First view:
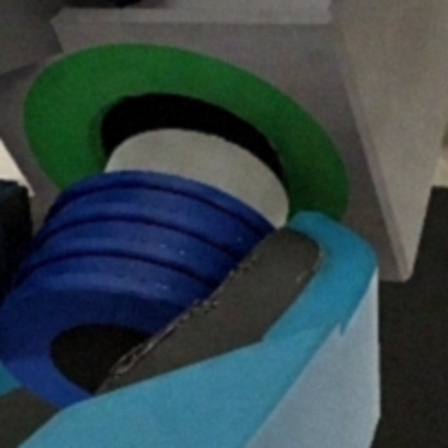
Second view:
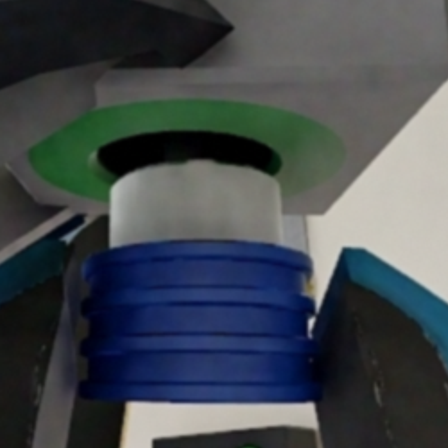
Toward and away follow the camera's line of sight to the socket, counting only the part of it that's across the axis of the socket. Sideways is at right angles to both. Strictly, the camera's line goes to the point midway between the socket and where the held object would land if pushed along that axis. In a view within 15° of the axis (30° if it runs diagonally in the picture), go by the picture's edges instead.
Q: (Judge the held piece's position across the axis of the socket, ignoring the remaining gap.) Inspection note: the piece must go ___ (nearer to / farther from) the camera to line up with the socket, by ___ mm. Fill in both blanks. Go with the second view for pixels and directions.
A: Nearer to, 3.2 mm

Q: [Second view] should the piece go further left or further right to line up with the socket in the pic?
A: further left

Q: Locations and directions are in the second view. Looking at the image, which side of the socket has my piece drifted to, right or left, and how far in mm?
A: Right, 2.2 mm
